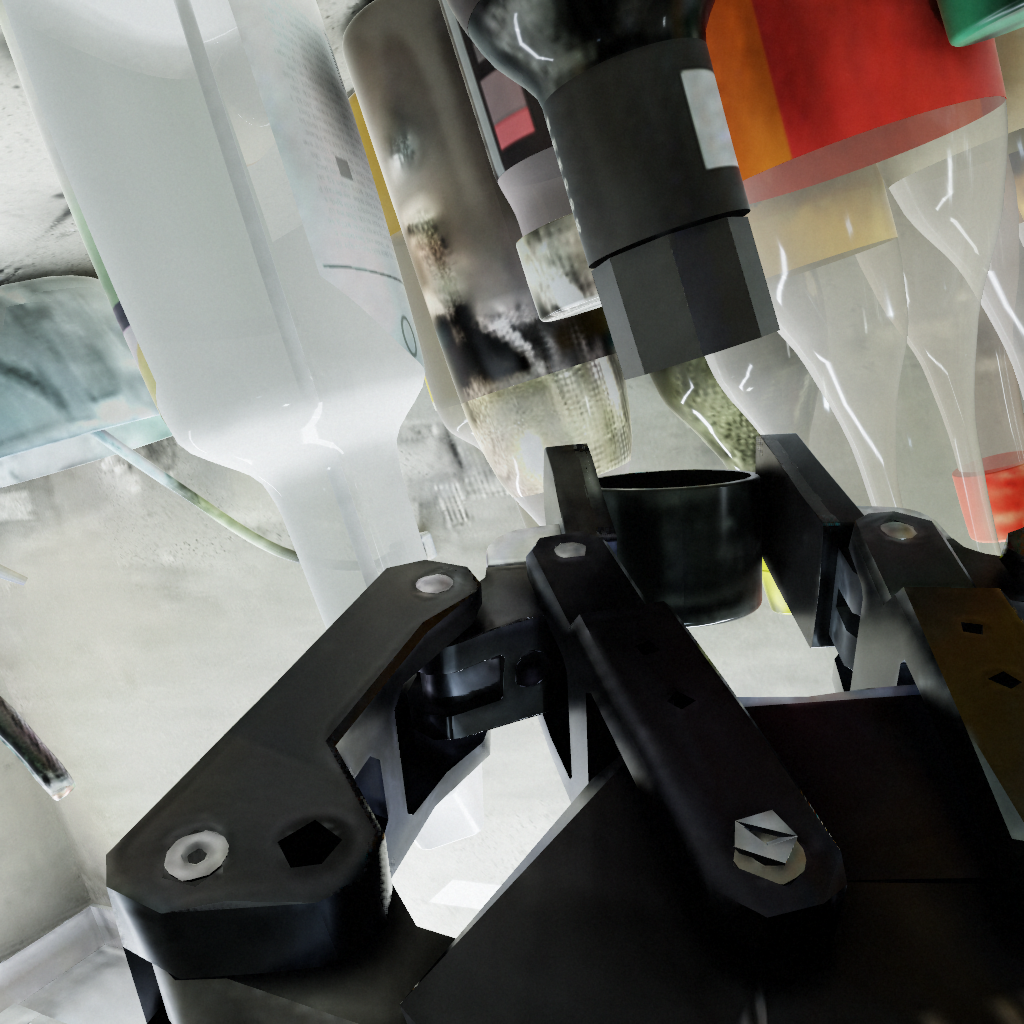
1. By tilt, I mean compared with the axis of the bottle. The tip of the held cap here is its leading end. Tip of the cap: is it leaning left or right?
Right.

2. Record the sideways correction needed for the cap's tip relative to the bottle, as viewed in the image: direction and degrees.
Left, 14°

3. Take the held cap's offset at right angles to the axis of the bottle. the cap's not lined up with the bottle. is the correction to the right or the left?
to the right

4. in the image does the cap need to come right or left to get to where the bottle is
right
